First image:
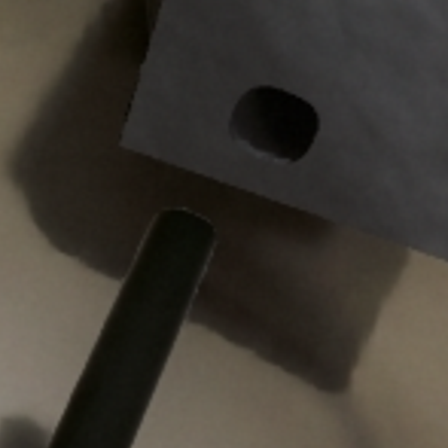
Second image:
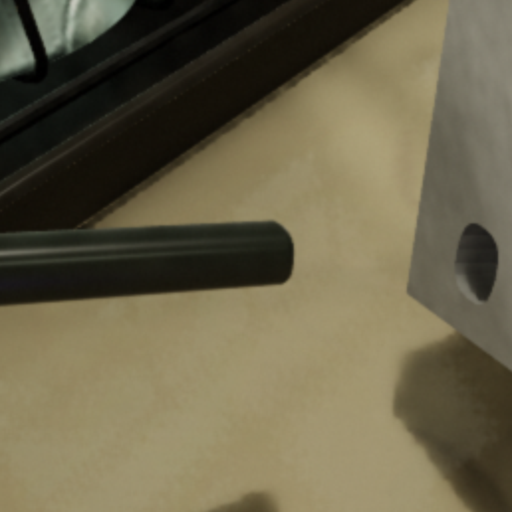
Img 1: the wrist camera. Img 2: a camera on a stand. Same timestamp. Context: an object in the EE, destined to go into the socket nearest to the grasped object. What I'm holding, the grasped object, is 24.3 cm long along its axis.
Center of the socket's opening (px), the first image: (273, 125)
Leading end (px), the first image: (184, 230)
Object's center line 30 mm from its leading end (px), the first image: (106, 408)
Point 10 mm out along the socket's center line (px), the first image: (253, 169)
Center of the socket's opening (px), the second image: (475, 263)
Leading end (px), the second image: (286, 251)
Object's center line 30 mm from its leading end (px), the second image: (40, 267)
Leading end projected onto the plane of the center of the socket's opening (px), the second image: (460, 251)
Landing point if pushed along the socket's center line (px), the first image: (241, 111)
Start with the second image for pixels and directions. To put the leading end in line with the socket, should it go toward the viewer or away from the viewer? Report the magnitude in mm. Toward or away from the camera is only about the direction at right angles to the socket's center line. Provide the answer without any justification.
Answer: Toward, 3.8 mm
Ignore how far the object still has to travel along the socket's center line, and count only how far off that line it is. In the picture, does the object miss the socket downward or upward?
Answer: It misses upward in the picture.
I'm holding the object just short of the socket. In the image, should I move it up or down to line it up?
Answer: down
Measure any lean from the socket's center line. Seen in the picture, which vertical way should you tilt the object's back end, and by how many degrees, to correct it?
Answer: Up, 3°
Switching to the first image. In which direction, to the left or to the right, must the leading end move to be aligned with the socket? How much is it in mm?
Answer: Right, 4.2 mm
